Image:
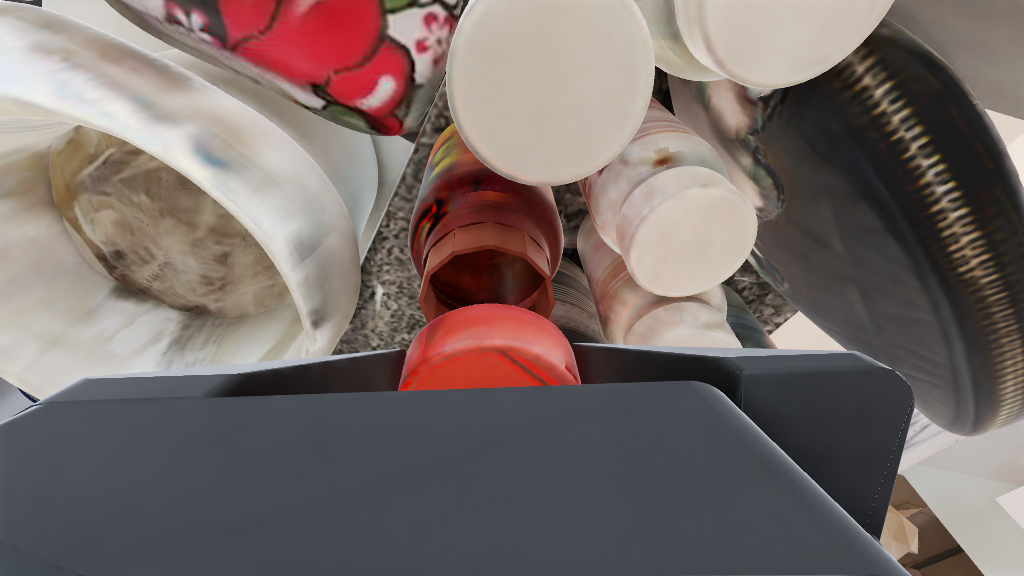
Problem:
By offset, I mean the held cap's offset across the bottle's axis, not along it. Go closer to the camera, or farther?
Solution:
Closer.
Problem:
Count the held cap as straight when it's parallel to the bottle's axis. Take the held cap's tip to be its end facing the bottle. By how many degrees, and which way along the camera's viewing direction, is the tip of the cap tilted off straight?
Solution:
3° away from the camera
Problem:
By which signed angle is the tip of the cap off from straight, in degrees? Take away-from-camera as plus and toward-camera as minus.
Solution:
+3°
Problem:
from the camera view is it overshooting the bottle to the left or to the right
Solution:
to the right
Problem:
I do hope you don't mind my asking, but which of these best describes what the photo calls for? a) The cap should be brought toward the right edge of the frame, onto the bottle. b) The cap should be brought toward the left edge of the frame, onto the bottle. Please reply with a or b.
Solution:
b
